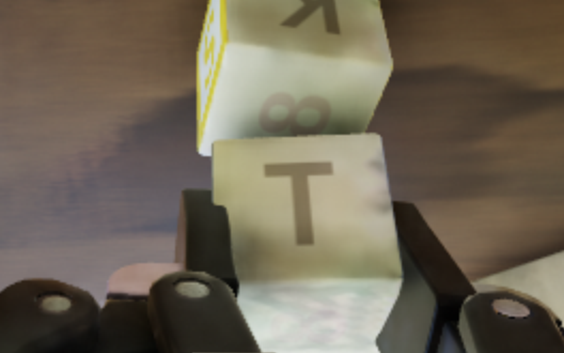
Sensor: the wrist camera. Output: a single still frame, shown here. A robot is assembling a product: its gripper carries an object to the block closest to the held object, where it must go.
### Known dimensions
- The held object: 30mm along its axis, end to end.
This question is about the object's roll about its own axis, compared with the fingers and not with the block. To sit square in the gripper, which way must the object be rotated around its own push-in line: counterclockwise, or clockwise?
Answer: It must be rotated clockwise, by 9.1 degrees.
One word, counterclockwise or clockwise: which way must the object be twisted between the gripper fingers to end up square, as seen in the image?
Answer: clockwise
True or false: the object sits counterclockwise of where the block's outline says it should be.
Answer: True.
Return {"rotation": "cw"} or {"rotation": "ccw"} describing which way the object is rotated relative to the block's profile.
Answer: {"rotation": "ccw"}
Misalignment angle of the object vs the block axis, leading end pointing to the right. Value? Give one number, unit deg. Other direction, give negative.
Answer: -0.5
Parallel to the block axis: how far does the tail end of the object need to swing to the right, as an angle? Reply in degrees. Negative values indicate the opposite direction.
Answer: -0.5
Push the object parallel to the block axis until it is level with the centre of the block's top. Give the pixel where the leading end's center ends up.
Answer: (291, 175)
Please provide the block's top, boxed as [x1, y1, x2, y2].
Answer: [195, 41, 397, 178]
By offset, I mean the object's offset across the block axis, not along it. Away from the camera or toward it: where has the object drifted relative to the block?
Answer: Away from it
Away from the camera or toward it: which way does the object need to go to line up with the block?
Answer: toward
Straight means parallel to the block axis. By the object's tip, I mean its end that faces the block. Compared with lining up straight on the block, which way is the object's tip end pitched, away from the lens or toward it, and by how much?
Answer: Toward the lens, 3.9°
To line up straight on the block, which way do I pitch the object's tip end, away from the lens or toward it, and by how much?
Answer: Away from the lens, 3.9°
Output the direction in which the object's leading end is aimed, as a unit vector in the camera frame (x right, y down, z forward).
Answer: [0.05, -0.78, 0.62]
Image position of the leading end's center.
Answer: (292, 185)
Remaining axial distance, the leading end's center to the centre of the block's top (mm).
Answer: 3 mm
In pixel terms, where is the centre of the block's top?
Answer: (290, 114)
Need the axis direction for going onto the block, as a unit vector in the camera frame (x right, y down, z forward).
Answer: [0.08, -0.74, 0.67]
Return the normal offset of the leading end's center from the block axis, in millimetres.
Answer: 16 mm
